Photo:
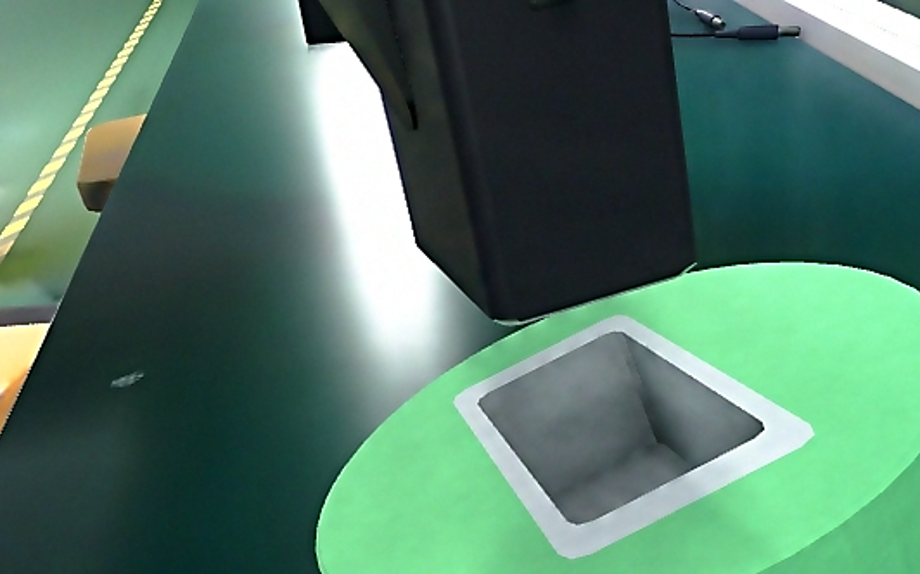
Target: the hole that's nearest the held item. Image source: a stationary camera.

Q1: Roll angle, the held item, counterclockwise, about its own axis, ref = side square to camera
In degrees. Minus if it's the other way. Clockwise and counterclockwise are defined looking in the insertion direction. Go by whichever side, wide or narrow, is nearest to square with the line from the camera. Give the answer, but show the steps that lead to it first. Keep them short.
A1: Across its leading end, its midline runs from [449, 286] to [624, 235]
Square to the camera, that would run from [446, 279] to [631, 241]
So it's rolled about 15° counterclockwise
Final answer: +15
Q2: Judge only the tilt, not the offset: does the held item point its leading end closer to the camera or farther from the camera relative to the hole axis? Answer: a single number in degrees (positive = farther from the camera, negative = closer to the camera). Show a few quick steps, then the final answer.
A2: If it were straight, the held item would be seen about 73° from end-on
It's seen about 74° from end-on
Its back end leans 74 - 73 = 1° farther from the camera, so its leading end points closer to the camera
Final answer: -1
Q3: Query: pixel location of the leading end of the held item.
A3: [537, 260]
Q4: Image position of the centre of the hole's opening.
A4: [598, 412]
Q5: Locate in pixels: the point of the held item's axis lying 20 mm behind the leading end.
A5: [510, 116]
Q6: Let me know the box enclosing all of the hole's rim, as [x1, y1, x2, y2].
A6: [474, 328, 773, 530]
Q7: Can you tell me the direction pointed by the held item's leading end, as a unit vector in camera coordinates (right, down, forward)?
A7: [0.23, 0.89, 0.40]
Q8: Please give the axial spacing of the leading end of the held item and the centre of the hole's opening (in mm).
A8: 25.5
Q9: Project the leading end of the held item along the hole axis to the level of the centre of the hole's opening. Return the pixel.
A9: [598, 411]
